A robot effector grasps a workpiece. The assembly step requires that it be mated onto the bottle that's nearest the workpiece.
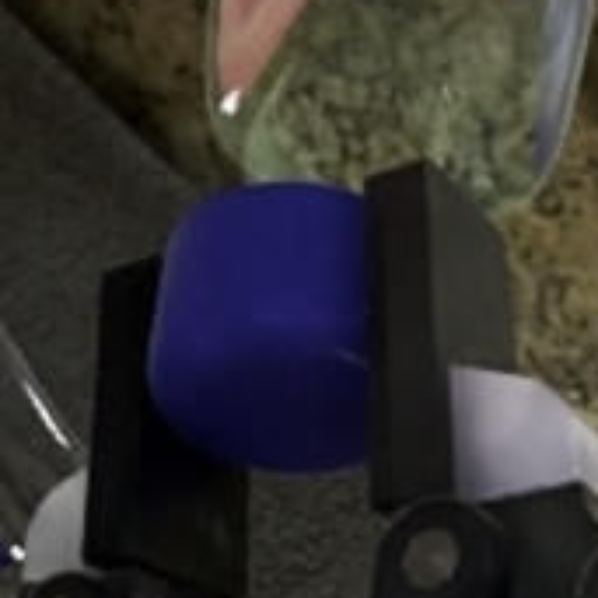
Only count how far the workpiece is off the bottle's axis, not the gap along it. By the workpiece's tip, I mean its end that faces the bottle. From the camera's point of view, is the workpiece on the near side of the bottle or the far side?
The far side.

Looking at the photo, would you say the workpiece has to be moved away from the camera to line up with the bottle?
No

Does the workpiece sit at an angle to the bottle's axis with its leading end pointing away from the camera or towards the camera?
towards

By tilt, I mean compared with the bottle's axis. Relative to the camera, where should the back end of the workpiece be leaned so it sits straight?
Toward the camera

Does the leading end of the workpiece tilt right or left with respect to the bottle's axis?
left

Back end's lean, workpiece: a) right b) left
a
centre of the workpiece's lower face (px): (301, 270)
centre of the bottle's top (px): (339, 171)
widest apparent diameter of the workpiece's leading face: 271 px
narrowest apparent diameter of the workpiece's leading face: 168 px
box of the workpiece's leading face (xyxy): [168, 178, 437, 349]
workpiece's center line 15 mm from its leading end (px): (289, 379)
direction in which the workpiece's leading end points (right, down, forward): [0.17, -0.73, 0.66]

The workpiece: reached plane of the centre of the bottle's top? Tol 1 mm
no
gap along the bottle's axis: 21.6 mm
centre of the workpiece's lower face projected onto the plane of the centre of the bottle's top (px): (337, 184)
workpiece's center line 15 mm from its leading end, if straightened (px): (271, 344)
